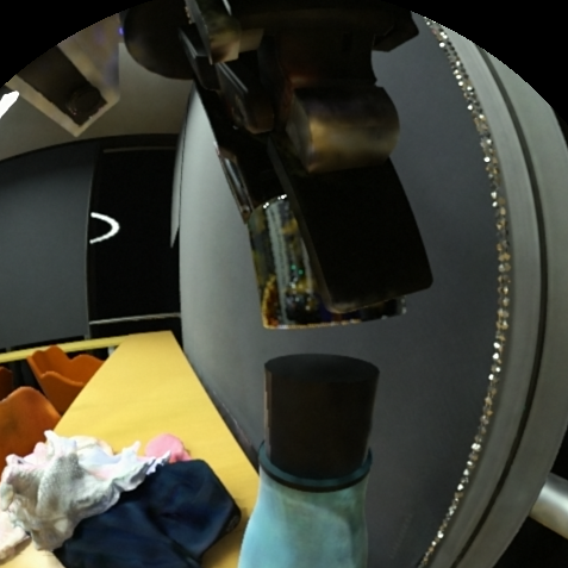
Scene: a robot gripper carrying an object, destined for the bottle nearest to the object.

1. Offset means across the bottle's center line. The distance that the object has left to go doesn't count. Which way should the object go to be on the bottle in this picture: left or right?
left
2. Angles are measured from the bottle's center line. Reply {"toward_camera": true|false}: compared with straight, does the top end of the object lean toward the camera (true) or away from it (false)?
{"toward_camera": true}
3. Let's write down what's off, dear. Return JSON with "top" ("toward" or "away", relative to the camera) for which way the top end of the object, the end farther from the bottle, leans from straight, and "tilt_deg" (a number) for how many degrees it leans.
{"top": "toward", "tilt_deg": 3}
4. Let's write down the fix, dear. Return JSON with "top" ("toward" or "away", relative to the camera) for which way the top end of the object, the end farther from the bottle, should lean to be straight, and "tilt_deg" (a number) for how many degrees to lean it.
{"top": "away", "tilt_deg": 3}
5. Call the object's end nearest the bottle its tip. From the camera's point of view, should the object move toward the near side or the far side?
Toward the far side.
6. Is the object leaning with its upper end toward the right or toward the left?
Its upper end is leaning toward the left.
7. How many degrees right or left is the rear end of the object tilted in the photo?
8° left.
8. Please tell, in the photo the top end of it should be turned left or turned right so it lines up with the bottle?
right
